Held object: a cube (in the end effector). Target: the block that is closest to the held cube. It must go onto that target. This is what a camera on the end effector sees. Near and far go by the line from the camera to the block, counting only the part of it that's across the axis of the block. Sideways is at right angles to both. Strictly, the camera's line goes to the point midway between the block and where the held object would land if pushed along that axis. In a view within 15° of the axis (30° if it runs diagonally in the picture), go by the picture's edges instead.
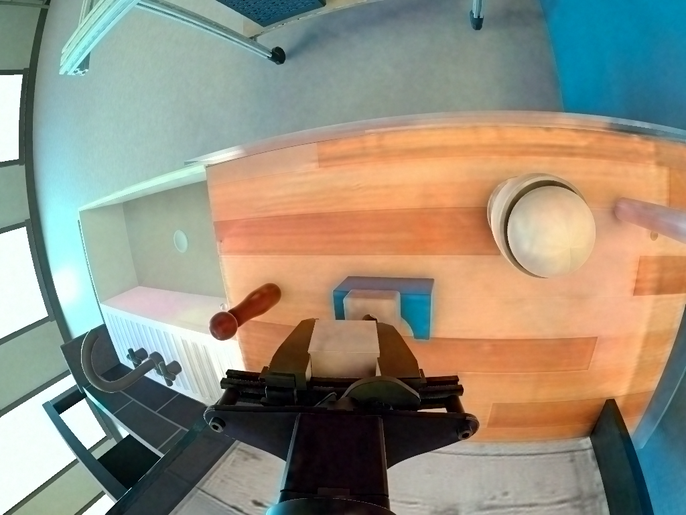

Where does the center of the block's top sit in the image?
(369, 323)
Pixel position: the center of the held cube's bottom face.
(345, 344)
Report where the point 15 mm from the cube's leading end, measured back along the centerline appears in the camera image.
(344, 361)
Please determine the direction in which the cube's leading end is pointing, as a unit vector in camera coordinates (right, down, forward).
[0.04, -0.27, 0.96]
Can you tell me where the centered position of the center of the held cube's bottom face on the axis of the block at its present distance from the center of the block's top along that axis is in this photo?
(359, 341)
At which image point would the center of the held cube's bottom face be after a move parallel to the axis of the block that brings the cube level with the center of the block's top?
(357, 326)
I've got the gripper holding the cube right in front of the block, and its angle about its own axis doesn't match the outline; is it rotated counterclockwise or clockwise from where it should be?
It's rotated 6° clockwise from where it should be.
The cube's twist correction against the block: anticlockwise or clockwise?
The twist correction is anticlockwise.
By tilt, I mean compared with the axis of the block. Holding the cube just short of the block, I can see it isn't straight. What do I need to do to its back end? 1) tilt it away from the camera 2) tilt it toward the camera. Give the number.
1
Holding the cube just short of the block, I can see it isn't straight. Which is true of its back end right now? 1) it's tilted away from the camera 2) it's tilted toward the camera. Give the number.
2
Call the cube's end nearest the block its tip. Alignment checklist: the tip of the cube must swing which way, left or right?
right
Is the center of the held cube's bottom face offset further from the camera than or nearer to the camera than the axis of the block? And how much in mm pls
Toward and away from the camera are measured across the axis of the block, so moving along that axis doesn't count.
further, 6.4 mm
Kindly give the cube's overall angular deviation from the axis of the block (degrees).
18°
